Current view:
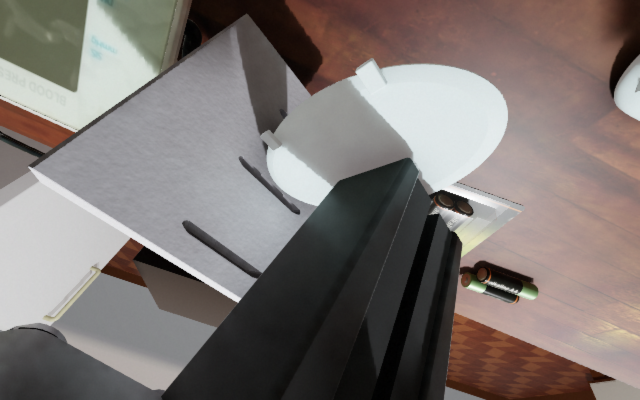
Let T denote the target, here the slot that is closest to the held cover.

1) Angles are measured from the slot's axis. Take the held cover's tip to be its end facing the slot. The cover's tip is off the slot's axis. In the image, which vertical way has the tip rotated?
Down
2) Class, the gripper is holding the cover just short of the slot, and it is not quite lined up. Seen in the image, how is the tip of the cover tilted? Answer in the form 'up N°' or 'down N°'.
down 2°
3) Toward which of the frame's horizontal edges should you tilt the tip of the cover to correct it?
Toward the top edge
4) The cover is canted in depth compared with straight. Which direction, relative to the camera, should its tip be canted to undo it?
Away from the camera
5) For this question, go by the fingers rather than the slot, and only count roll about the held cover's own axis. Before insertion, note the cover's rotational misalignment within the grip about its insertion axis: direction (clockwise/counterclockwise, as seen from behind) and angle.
Counterclockwise, 6°
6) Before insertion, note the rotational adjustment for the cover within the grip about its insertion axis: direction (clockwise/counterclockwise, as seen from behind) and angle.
Clockwise, 6°
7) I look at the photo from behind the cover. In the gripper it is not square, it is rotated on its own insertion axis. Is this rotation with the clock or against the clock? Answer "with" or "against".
against
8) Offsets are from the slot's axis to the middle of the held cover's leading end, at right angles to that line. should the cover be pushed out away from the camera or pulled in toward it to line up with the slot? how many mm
pulled in toward the camera, 2 mm
